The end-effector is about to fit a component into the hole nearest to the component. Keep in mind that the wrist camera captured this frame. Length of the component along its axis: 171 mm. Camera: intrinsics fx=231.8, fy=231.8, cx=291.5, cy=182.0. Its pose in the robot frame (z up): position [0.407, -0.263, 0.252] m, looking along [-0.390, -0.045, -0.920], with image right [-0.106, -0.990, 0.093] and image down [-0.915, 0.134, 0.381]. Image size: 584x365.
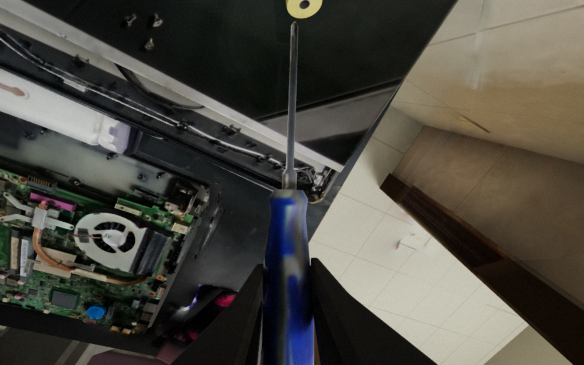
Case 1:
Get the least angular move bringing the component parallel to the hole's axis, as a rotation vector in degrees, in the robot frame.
[4, -1, 8]
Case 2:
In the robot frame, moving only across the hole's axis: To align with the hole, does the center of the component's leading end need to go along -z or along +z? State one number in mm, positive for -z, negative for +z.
-3.1
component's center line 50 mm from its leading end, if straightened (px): [308, 116]
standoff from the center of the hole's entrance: 5.1 mm
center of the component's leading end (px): [294, 20]
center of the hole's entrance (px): [304, 4]
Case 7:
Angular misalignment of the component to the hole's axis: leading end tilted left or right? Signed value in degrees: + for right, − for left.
+8.8
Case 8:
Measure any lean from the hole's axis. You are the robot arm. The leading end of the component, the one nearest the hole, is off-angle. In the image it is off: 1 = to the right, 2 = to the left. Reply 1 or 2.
1
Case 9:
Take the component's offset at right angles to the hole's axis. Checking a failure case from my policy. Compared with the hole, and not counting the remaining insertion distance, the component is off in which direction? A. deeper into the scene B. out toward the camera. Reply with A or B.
A
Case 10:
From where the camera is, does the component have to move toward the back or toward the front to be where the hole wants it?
front
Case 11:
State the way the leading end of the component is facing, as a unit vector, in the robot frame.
[0.88, -0.16, -0.46]
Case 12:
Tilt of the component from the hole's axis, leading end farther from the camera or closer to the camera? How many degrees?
farther, 2.8°
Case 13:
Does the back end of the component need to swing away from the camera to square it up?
Yes
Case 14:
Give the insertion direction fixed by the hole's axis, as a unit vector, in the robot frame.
[0.90, 0.00, -0.44]
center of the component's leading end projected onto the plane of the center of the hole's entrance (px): [293, 11]
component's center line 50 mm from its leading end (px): [292, 116]
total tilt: 9.2°
